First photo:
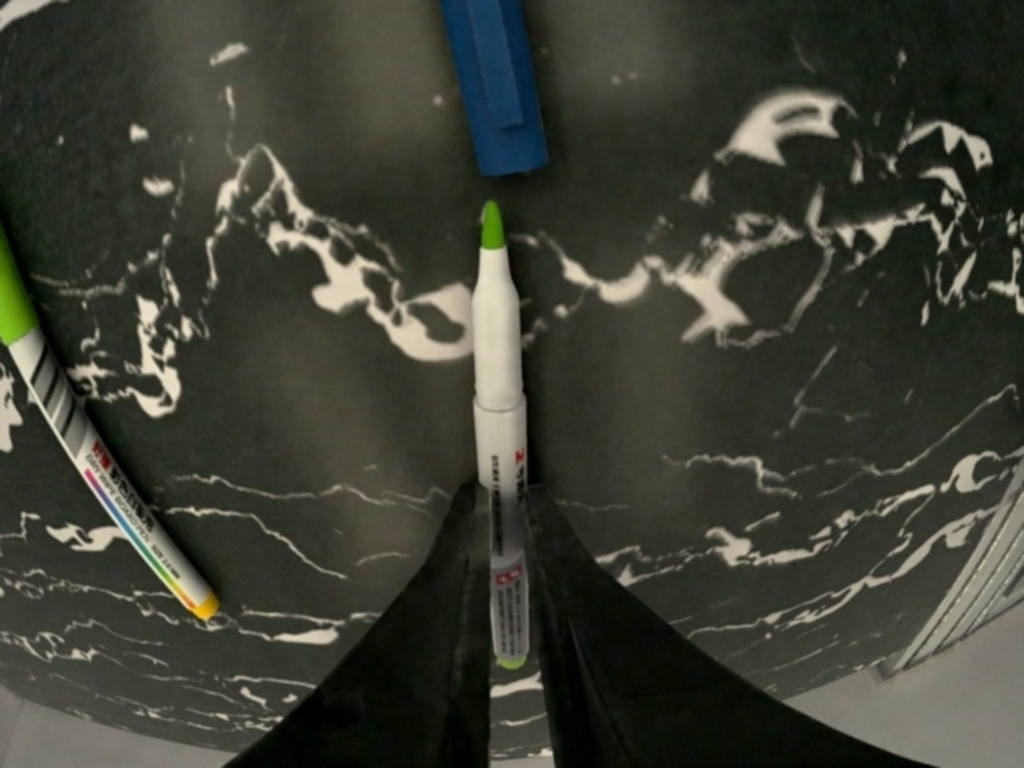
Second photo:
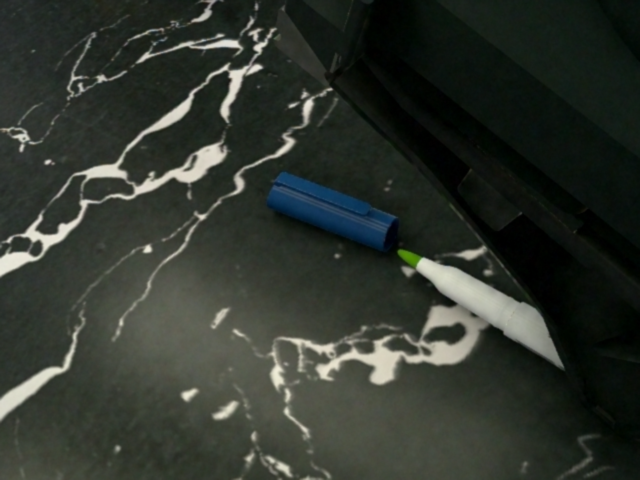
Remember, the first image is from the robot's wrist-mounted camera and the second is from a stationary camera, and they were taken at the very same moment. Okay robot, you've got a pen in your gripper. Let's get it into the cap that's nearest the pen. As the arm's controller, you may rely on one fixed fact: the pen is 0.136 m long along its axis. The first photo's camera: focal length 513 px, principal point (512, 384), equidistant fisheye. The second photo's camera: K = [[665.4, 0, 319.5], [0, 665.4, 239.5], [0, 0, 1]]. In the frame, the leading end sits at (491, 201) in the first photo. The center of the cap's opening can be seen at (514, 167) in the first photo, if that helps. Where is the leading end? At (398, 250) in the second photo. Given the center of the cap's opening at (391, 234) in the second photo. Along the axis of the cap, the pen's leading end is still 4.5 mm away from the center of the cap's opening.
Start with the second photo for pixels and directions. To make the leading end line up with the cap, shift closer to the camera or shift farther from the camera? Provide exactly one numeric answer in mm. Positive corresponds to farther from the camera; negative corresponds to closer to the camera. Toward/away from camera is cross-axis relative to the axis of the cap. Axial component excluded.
+2.9
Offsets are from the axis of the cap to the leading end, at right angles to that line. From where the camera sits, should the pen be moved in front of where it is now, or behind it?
behind
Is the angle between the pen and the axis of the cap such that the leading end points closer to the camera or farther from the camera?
farther
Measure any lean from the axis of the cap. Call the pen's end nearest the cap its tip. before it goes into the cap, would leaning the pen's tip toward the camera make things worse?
no
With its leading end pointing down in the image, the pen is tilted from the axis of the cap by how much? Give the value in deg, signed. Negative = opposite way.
-8
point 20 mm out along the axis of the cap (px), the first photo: (536, 283)
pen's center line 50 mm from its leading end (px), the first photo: (502, 451)
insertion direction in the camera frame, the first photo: [-0.19, -0.84, -0.51]
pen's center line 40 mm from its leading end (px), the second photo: (523, 323)
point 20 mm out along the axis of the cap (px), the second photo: (455, 259)
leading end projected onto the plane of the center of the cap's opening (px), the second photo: (384, 245)
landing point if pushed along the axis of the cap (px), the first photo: (485, 174)
